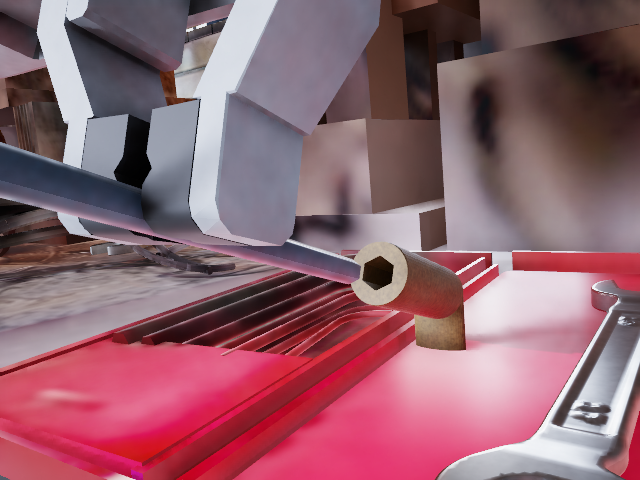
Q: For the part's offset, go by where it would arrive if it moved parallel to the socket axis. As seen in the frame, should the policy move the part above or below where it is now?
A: Above
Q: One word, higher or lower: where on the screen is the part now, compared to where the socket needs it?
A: lower
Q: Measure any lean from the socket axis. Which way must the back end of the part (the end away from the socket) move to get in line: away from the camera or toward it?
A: Away from the camera
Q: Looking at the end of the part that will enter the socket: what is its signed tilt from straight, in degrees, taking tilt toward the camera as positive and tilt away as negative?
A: -1.5°
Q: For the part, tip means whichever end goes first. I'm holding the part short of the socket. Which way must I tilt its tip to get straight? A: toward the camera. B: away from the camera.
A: A
